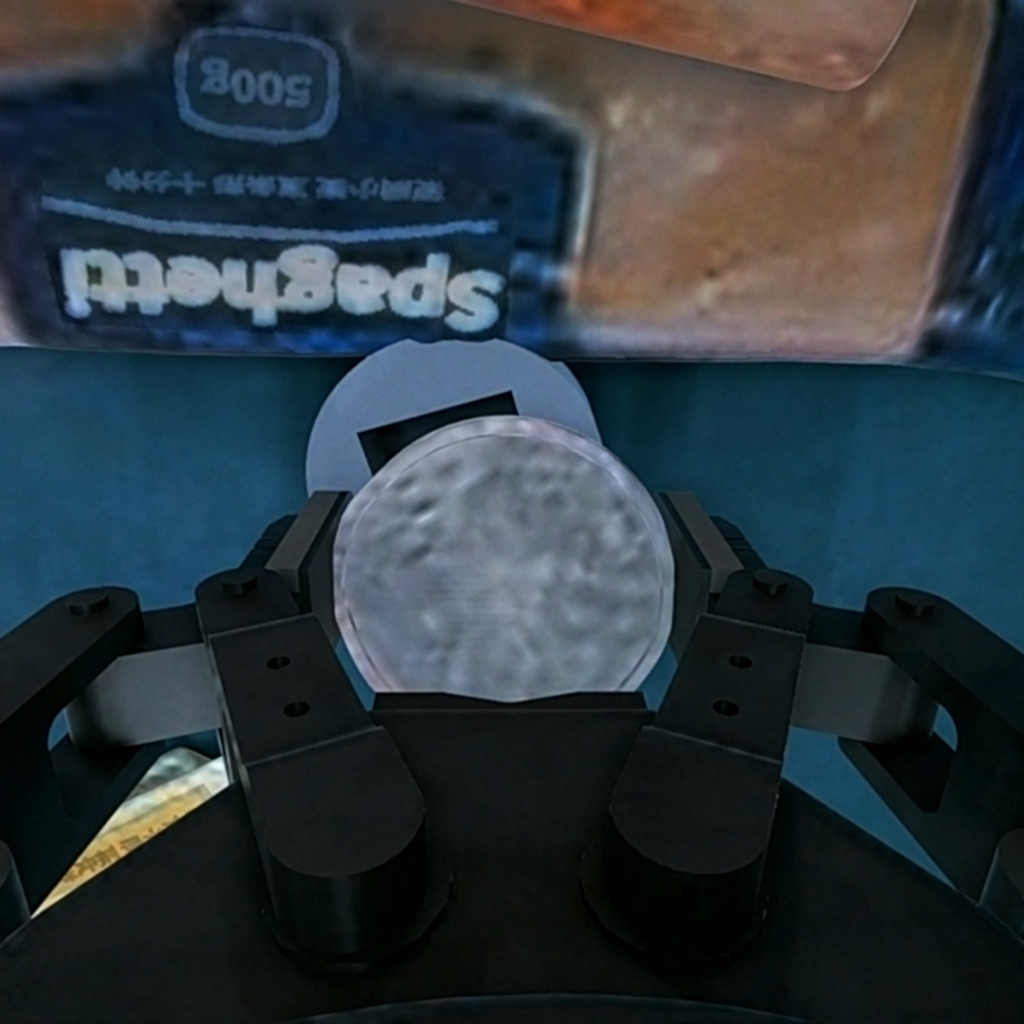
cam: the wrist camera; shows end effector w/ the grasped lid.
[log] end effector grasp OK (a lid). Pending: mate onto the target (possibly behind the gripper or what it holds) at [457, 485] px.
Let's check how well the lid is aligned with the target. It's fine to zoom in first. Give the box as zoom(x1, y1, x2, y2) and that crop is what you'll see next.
zoom(150, 230, 780, 860)
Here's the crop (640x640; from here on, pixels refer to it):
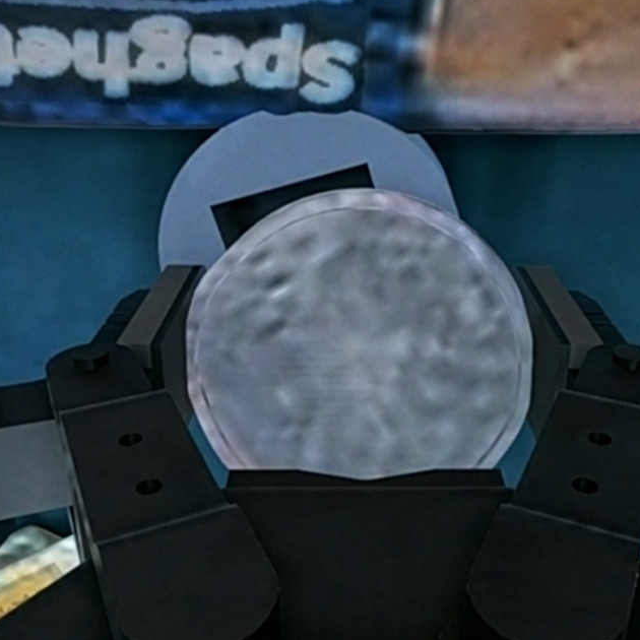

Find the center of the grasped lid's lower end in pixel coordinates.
(358, 356)

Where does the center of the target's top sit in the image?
(312, 259)

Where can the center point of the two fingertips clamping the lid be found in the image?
(359, 314)

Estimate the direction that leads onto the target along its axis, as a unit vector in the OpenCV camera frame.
[0.02, -0.38, 0.93]

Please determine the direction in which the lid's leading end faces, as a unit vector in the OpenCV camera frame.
[-0.02, -0.19, 0.98]

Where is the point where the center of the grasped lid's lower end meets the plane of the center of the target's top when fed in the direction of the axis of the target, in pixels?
(360, 321)

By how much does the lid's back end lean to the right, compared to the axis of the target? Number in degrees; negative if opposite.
0

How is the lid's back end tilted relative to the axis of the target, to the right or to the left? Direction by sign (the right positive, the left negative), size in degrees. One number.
0

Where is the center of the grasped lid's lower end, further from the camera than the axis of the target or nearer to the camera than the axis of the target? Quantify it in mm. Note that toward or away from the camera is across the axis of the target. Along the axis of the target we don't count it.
11.6 mm further

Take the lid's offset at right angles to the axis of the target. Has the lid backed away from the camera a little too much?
Yes

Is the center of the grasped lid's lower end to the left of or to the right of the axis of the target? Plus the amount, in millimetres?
11.1 mm right

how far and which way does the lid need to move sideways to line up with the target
11.1 mm left

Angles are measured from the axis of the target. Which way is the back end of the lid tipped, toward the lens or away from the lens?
Toward the lens

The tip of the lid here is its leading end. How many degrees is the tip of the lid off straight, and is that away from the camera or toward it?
11°, away from the camera

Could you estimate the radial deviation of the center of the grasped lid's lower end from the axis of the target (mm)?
16.1
